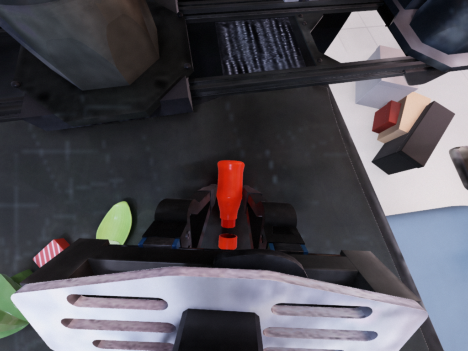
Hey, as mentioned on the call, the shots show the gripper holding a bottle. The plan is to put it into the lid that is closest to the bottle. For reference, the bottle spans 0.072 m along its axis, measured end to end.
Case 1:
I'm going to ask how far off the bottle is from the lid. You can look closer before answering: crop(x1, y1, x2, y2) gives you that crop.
crop(180, 150, 280, 250)
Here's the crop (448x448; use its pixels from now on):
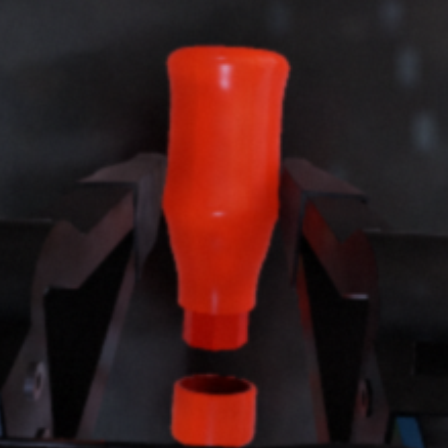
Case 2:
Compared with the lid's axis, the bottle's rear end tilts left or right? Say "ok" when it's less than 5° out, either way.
ok
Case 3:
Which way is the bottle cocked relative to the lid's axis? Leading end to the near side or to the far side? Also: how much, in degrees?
far side, 7°
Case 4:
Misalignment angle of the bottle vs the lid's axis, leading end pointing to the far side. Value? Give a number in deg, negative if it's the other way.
7
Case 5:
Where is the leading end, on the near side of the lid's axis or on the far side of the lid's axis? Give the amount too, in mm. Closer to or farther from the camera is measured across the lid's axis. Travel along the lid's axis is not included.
near side, 2 mm
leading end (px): [214, 340]
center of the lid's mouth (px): [215, 384]
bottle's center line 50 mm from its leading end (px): [224, 138]
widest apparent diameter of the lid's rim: 69 px
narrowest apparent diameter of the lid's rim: 18 px
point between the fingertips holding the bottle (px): [221, 178]
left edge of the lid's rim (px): [180, 382]
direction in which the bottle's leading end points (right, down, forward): [-0.05, 1.00, -0.02]
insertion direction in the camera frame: [-0.05, 0.99, -0.15]
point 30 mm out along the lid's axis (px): [222, 261]
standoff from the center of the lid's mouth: 11 mm
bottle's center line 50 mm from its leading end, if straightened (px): [226, 139]
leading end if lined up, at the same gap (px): [218, 339]
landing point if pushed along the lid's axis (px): [212, 386]
